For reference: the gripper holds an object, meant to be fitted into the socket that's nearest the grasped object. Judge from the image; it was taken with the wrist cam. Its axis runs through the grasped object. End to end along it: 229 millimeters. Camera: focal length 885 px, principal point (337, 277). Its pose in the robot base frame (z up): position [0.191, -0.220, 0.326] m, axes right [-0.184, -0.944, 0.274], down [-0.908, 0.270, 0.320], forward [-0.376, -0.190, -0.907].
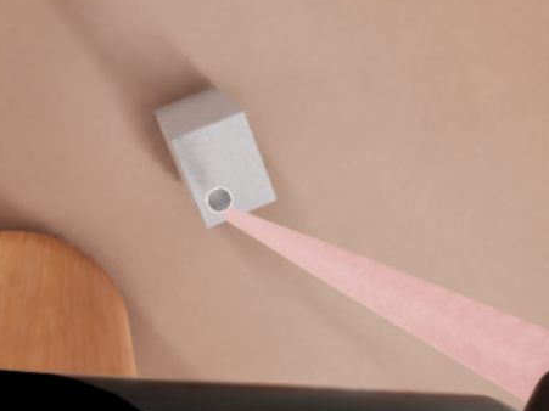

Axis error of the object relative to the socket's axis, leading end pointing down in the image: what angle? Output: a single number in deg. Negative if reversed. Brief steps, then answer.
Leading end at (228, 213)
50 mm back along its center line: (271, 234)
If it were straight, that would be at (262, 266)
The difference has a component of 29.6 px up in the image
At about 3.94 px/mm, that's 29.6 / 3.94 = 7.5 mm
Its tail end leans asin(7.5 / 50) = 9° that way, so its leading end points down in the image
=> 9
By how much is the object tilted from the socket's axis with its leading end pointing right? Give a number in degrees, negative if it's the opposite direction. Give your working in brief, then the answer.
Leading end at (228, 213)
50 mm back along its center line: (271, 234)
If it were straight, that would be at (262, 266)
The difference has a component of 11.1 px right
At about 4.08 px/mm, that's 11.1 / 4.08 = 2.7 mm
Its tail end leans asin(2.7 / 50) = 3° that way, so its leading end points left
=> -3
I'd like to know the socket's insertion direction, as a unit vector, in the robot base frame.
[0.00, 0.00, -1.00]
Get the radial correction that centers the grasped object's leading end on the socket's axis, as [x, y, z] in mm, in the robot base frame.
[-0.2, 0.1, 0.0]
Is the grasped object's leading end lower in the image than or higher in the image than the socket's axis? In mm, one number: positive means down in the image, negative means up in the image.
-0.2
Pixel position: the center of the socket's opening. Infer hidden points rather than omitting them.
(219, 200)
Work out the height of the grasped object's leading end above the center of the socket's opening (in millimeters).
17.2 mm
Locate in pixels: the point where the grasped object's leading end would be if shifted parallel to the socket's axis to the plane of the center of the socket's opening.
(219, 199)
